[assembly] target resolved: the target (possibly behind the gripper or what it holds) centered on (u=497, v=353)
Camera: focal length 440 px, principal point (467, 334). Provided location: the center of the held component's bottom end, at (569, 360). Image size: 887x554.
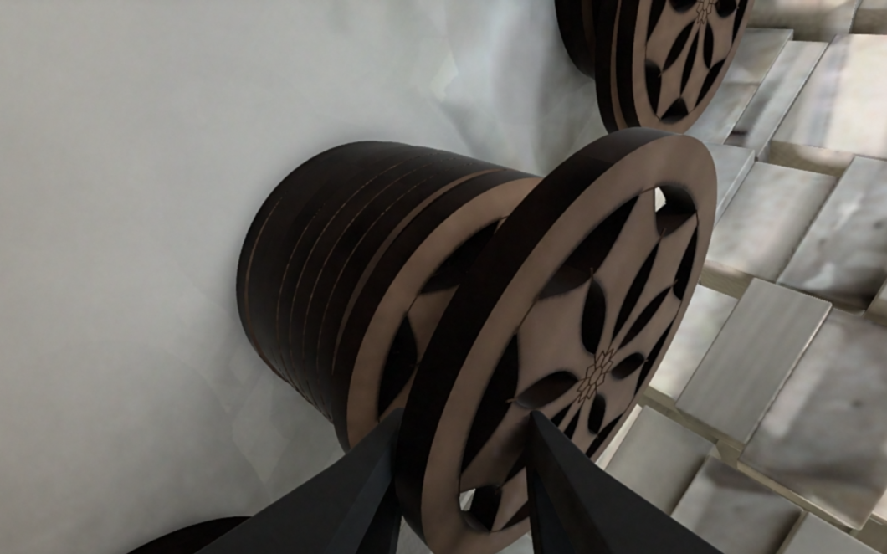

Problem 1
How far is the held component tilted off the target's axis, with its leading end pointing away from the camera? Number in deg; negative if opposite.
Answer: -1
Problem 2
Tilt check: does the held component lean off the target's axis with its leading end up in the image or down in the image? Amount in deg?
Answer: Up, 1°
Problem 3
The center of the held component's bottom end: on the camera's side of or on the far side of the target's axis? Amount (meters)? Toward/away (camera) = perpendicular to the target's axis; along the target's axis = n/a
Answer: Camera's side, 0.0197 m
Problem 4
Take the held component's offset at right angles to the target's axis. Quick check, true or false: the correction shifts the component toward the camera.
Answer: False
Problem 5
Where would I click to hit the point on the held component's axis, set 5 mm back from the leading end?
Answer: (582, 368)
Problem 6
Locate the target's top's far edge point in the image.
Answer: (556, 384)
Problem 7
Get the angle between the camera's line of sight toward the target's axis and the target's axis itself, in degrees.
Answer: 59°
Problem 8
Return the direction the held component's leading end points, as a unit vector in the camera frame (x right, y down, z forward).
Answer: [-0.69, -0.45, 0.56]
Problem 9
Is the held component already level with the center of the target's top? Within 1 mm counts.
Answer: No
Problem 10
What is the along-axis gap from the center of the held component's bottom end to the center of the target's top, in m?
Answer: 0.0357 m
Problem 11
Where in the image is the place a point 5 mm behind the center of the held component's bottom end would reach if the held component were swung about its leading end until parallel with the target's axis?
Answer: (582, 367)
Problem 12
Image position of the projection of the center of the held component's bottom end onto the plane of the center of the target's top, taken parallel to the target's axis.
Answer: (488, 314)
